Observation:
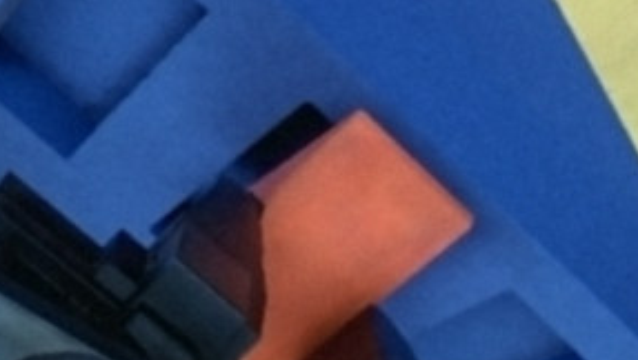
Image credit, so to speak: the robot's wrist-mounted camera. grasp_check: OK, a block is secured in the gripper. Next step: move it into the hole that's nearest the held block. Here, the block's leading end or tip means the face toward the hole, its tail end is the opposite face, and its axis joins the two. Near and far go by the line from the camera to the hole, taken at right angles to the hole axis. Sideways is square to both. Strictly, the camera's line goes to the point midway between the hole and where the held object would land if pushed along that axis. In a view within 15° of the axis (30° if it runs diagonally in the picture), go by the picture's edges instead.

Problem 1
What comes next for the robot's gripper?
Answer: Tilt the block's tail end 5° towards the camera, pivoting on its leading end. Shift the block 9 mm left and 11 mm away from the camera. Then push it straight in.
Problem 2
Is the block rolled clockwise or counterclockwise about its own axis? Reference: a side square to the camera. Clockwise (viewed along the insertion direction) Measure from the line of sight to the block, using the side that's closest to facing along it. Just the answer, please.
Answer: Clockwise
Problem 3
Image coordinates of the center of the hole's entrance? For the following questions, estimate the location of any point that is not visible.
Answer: (274, 220)
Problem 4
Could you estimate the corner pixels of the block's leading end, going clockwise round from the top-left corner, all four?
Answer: (192, 225), (360, 106), (479, 216), (292, 310)
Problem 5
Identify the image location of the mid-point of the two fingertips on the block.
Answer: (269, 298)
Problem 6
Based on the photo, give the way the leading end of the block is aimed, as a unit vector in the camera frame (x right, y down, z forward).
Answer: [0.35, -0.58, 0.73]
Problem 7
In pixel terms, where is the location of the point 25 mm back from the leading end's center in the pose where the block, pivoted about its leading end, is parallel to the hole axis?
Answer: (275, 318)
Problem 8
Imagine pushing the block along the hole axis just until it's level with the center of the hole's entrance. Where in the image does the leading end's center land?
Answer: (328, 207)
